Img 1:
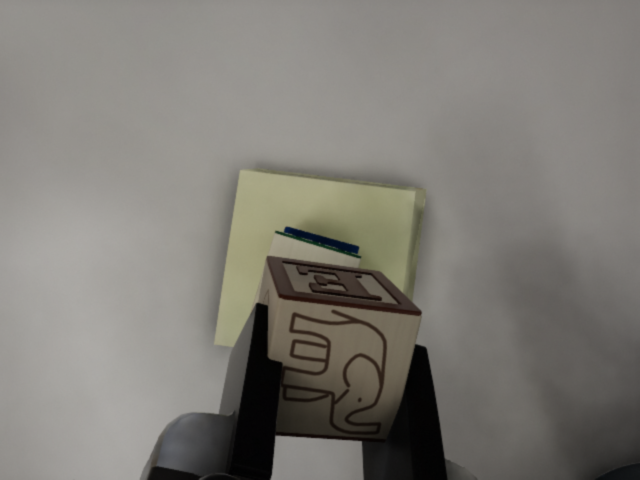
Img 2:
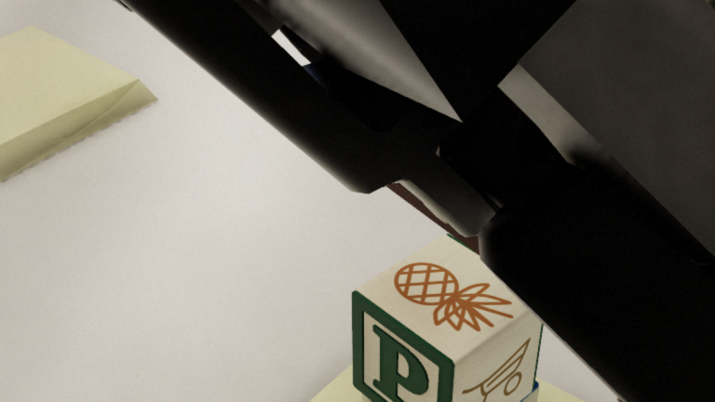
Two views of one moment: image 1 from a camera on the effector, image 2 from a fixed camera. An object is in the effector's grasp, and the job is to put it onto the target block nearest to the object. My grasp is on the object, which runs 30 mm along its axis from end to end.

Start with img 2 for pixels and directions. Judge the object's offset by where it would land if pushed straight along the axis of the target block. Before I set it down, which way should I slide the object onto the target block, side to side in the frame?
Left

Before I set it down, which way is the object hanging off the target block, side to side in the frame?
Right

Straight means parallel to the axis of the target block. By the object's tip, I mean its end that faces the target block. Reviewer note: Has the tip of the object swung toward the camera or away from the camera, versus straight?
The tip has swung 18° away from the camera.

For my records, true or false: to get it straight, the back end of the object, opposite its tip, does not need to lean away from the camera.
False

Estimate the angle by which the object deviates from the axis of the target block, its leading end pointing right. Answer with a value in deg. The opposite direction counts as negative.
-6

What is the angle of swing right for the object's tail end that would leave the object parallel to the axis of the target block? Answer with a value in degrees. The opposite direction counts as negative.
-6

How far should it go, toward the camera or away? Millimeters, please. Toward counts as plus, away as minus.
-7 mm

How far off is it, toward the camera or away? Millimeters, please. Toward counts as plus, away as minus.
+7 mm

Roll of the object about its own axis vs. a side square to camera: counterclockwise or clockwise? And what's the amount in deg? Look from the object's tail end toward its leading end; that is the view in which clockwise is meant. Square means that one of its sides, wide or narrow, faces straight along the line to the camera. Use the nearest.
clockwise, 26°

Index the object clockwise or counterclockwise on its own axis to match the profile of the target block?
clockwise

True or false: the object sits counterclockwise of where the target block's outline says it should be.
True.

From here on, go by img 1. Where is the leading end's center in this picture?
(313, 318)

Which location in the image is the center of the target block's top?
(305, 286)

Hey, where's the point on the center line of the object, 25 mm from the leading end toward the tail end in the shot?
(334, 363)

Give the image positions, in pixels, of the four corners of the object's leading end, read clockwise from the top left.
(265, 254), (380, 271), (357, 377), (246, 367)

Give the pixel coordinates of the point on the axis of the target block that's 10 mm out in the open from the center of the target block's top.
(302, 289)

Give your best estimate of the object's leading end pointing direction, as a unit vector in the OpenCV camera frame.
[-0.18, -0.23, 0.96]

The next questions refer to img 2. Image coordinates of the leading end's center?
(470, 164)

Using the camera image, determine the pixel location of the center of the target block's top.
(449, 292)

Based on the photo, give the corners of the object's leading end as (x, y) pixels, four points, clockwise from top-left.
(356, 165), (456, 79), (582, 162), (486, 261)

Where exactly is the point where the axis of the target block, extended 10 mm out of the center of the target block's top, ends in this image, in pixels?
(451, 255)

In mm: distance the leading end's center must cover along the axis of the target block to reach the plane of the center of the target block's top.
37 mm

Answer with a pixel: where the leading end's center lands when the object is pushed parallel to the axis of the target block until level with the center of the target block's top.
(459, 314)

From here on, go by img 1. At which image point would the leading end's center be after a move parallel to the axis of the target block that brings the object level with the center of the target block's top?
(319, 302)

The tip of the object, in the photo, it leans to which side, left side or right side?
left

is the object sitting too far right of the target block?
yes

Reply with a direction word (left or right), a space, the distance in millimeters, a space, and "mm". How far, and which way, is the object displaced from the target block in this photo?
right 5 mm
